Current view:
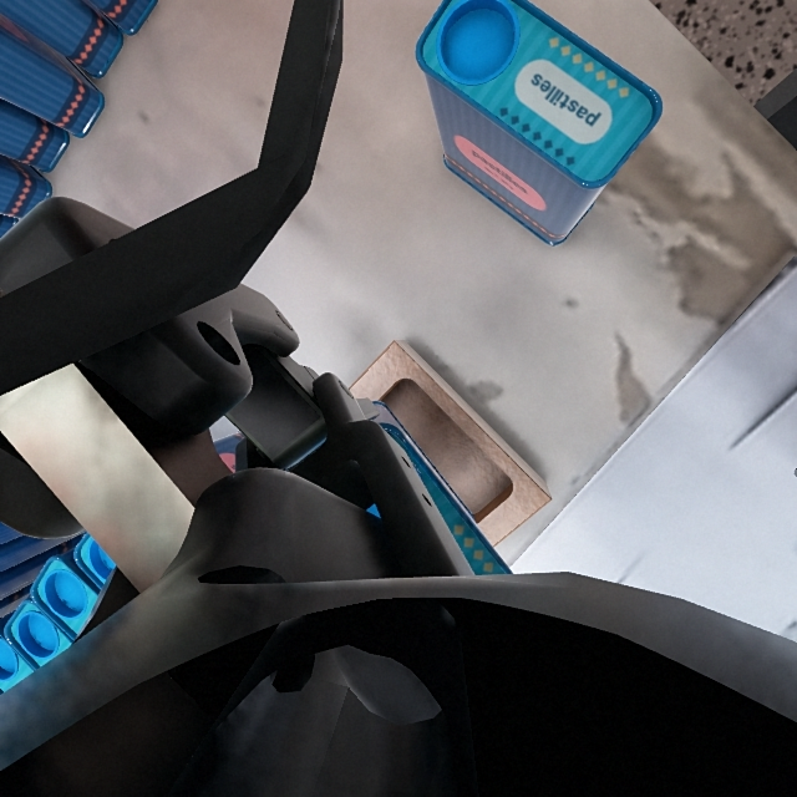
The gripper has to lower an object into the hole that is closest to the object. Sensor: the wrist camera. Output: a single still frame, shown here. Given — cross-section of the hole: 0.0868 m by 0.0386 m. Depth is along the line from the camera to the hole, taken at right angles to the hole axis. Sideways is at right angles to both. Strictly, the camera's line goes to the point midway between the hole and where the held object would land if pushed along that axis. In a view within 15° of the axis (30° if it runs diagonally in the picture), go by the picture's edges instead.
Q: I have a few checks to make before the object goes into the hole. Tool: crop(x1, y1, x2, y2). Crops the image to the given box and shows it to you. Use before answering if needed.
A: crop(310, 300, 610, 600)
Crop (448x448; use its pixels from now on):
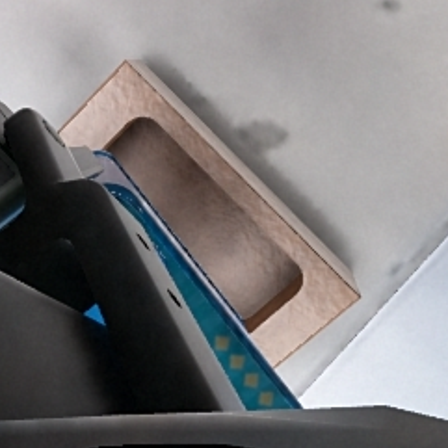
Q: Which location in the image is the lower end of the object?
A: x=138, y=270
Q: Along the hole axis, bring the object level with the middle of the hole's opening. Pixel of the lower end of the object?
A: x=152, y=247
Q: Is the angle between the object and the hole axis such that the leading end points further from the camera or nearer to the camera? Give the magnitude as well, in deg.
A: 12 deg further
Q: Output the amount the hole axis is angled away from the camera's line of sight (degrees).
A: 17
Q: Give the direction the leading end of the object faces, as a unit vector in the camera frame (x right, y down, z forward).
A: [-0.07, -0.06, 1.00]
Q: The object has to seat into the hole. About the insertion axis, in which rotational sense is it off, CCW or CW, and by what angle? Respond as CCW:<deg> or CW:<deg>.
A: CW:7
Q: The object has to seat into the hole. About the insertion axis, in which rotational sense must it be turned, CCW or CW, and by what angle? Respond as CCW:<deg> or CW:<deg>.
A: CCW:7
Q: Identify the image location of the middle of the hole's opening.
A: x=189, y=228
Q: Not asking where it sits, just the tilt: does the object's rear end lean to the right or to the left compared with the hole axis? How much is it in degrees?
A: 12 deg right
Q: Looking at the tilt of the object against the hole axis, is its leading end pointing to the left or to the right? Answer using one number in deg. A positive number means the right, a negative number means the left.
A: -12
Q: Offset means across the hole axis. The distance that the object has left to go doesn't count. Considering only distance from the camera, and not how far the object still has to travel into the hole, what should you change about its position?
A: Move it closer to the camera
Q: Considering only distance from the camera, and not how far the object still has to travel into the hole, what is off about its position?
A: It is too far from the camera
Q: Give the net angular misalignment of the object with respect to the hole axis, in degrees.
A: 17
